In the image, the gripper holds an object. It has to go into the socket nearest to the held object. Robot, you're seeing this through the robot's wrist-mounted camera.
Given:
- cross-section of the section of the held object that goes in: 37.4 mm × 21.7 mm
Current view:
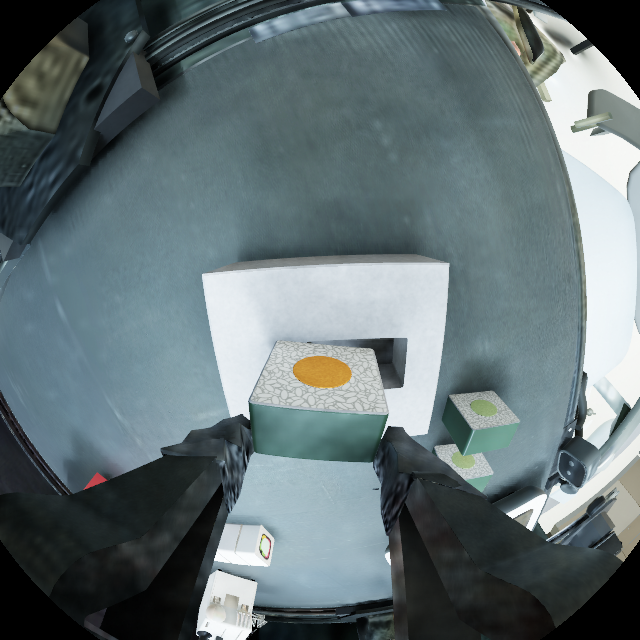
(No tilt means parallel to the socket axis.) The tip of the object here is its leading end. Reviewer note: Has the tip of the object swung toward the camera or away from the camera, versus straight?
The tip has swung 4° toward the camera.
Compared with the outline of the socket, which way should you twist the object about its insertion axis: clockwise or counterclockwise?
Twist it counterclockwise.
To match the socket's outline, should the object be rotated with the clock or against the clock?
against
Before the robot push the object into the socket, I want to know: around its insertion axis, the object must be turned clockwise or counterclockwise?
Counterclockwise
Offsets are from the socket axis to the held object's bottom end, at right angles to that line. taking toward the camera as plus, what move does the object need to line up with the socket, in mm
-1.7 mm
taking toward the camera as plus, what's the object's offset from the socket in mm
+1.7 mm
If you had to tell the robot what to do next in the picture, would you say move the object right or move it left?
I'd say move it right.
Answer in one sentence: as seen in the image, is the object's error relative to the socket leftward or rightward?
Its error is leftward.
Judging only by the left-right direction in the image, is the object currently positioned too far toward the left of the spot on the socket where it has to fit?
Yes
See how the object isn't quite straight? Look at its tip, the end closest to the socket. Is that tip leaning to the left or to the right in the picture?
Right
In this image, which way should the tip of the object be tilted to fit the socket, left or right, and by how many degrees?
Left, 2 degrees
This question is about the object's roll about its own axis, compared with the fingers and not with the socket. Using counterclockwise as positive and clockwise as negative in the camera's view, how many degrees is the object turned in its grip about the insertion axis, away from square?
+2°
